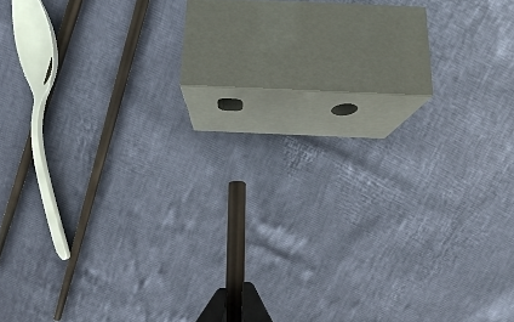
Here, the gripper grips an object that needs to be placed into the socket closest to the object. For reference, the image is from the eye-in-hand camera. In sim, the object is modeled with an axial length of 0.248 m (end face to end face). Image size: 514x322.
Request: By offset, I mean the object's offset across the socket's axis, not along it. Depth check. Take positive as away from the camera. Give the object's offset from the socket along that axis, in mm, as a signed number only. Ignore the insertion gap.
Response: -3.0
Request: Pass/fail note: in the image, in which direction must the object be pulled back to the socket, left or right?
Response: Left
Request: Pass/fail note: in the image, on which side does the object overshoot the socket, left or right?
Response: Right
